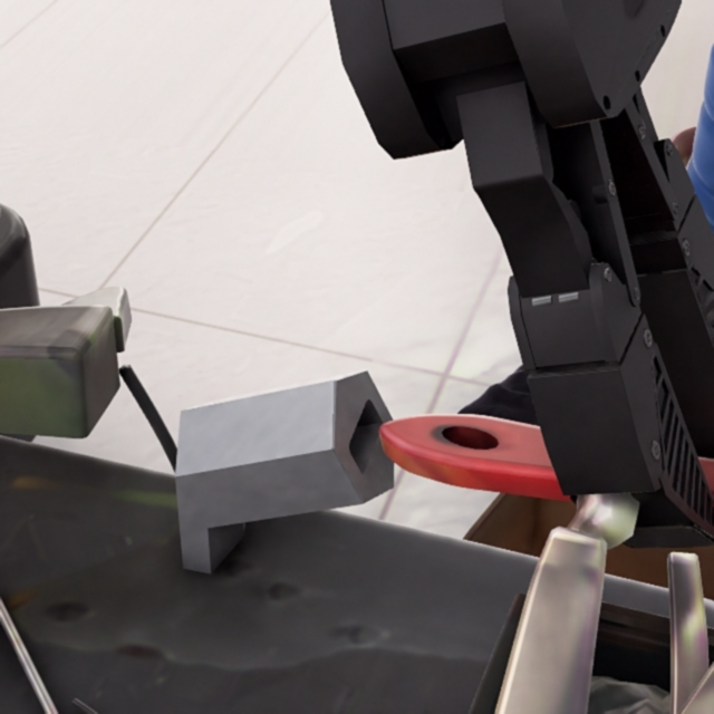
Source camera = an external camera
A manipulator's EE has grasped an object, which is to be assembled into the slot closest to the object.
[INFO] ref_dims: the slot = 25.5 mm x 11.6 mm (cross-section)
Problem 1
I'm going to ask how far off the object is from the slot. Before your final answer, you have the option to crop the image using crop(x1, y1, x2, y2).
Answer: crop(310, 290, 610, 590)
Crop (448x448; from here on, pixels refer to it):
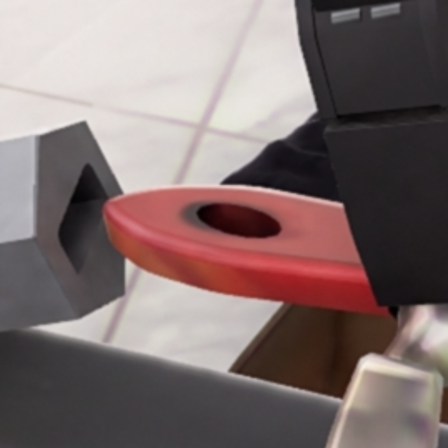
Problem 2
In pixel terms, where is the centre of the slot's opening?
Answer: (83, 216)
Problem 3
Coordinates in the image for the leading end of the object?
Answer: (106, 218)
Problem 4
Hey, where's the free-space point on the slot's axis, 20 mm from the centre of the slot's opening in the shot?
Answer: (168, 201)
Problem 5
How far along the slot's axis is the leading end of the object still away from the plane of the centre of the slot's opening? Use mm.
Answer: 5.8 mm
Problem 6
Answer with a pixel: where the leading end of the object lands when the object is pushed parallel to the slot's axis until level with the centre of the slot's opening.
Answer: (81, 222)
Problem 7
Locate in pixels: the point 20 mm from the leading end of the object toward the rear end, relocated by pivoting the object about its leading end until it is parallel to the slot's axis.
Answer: (192, 203)
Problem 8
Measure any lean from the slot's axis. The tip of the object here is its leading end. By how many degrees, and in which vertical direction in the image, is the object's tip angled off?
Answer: 17.3° up
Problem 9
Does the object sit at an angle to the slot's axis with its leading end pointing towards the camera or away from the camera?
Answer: towards
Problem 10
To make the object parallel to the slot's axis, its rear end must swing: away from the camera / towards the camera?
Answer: towards
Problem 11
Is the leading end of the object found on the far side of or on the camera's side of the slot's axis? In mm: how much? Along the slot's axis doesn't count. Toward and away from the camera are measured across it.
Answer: 1.2 mm to the camera's side
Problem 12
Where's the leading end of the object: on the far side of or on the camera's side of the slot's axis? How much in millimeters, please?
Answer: 1.2 mm to the camera's side
